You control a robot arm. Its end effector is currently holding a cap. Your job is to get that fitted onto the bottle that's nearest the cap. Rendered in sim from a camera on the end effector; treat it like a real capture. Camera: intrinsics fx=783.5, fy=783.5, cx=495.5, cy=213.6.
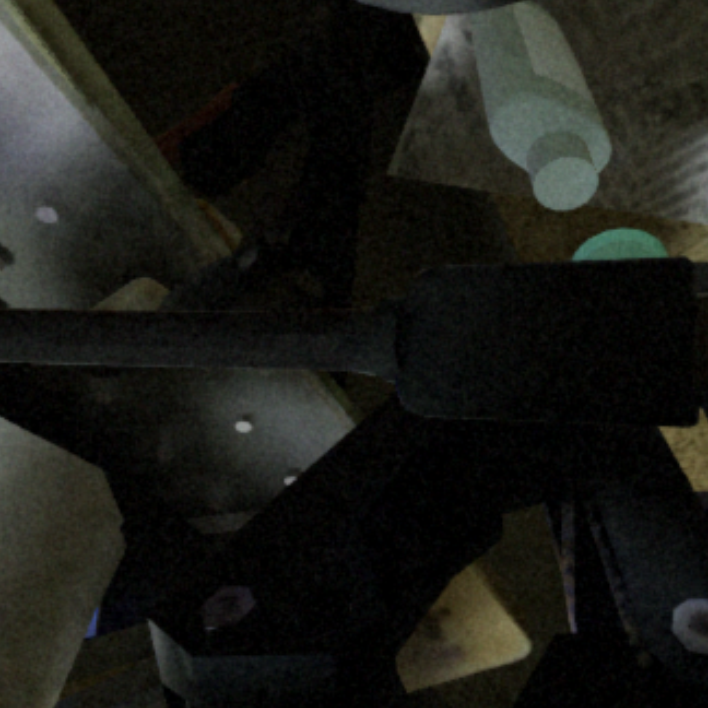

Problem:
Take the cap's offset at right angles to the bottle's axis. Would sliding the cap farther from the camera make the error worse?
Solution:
No
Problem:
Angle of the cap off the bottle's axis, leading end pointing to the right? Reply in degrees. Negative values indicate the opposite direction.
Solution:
3
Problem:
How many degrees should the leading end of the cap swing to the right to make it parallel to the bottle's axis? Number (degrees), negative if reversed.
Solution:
-3
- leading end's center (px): [618, 266]
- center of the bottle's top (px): [565, 184]
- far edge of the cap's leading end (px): [628, 299]
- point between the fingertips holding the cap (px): [625, 308]
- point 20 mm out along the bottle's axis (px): [580, 231]
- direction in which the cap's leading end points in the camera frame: [-0.05, -0.62, 0.79]
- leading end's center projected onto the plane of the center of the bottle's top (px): [585, 172]
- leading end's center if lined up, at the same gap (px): [595, 279]
